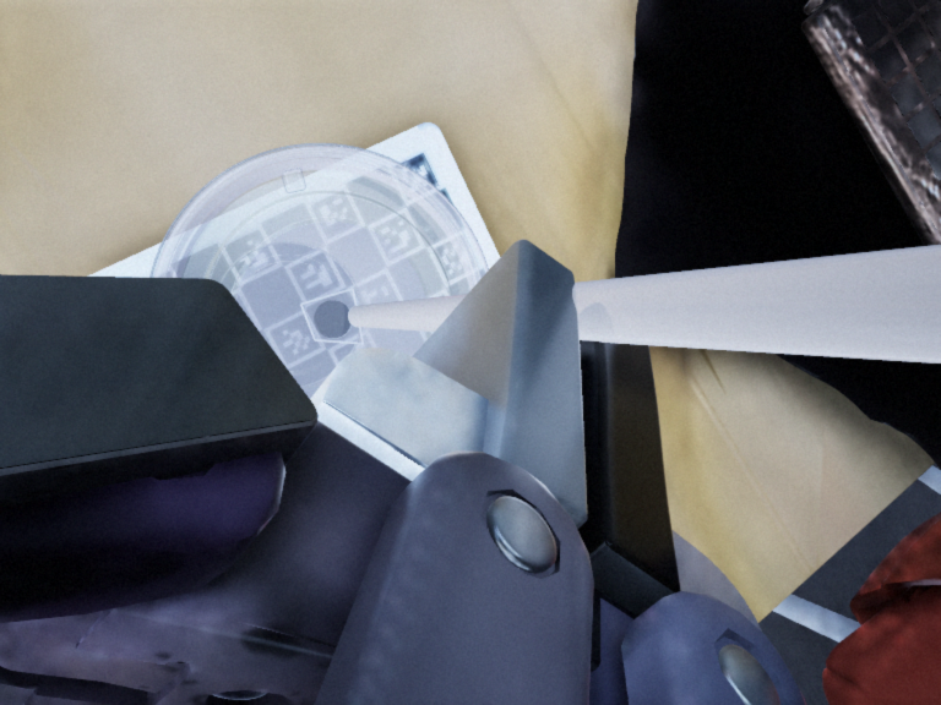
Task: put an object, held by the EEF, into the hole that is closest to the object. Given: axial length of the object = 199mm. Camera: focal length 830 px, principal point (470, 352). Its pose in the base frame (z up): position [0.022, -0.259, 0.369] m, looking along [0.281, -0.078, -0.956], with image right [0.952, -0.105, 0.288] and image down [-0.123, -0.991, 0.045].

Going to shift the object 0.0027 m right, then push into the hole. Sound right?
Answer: Not yet. That move goes the wrong way. Shift the object 0.0027 m left. Then push it straight in.
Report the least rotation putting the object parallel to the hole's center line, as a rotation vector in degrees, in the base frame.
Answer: [0, 0, 0]
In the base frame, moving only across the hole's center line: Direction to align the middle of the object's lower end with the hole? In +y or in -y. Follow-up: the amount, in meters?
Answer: -y, 0.0003 m
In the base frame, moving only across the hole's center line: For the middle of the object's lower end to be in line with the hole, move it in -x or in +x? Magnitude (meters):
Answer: -x, 0.0027 m
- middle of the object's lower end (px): (359, 316)
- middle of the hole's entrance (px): (338, 318)
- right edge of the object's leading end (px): (370, 316)
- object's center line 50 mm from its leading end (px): (395, 315)
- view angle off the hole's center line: 8°
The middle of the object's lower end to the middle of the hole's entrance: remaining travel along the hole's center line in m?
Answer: Can't tell exactly when looking along the axis: about 0.0140 to 0.0390 m. A look from the side would settle it.
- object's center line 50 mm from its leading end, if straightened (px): (397, 316)
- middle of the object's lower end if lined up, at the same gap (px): (349, 318)
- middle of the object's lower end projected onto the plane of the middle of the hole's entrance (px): (347, 315)
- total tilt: 1°
